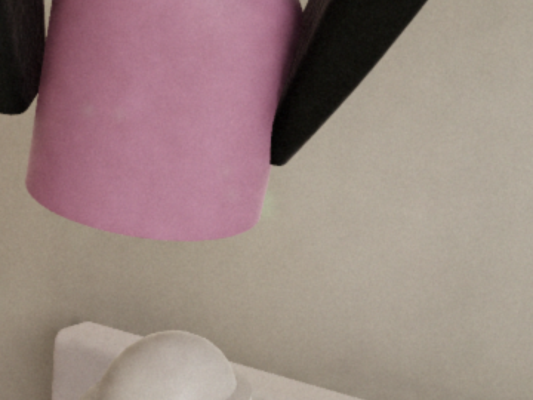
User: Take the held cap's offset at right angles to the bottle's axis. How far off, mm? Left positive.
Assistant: 3.2 mm

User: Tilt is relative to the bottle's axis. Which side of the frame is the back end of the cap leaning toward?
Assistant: Right

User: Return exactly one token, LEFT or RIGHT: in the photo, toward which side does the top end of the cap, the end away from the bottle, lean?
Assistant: RIGHT

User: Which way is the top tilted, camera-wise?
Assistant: Toward the camera.

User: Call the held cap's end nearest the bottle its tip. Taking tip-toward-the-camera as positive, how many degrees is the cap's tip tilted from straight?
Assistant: -12 degrees

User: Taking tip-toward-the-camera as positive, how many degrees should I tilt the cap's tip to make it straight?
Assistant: 12 degrees

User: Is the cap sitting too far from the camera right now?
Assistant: No

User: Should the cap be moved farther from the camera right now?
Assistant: Yes
